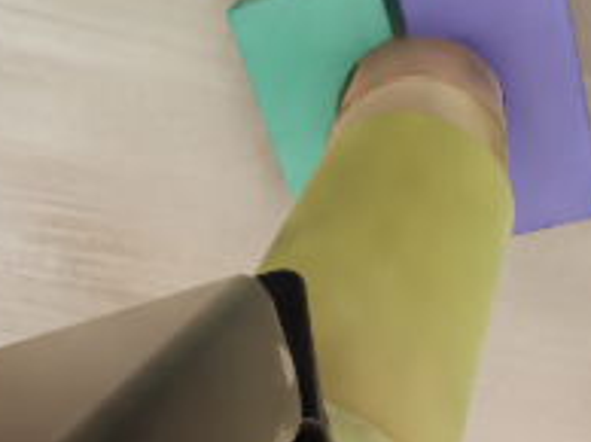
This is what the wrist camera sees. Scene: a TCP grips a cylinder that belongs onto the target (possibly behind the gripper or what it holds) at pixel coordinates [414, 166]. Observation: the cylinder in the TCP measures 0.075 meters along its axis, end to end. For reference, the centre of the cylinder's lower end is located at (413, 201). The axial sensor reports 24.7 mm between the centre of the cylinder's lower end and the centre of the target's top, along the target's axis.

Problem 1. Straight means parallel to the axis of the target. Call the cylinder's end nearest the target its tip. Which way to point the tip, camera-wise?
Away from the camera.

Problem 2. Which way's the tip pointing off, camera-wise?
Toward the camera.

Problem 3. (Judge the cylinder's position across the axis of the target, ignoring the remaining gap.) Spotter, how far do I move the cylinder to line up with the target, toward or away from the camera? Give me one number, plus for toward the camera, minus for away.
-2.1 mm

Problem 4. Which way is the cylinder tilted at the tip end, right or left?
Right

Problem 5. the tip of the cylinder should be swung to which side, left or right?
left

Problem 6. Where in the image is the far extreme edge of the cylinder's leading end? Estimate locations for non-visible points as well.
(403, 281)

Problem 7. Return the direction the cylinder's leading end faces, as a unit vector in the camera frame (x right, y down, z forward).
[0.27, -0.58, 0.77]

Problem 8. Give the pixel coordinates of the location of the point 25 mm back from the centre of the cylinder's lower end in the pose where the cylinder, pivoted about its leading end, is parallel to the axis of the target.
(404, 258)

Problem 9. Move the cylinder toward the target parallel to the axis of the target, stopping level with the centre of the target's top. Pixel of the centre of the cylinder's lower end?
(419, 157)
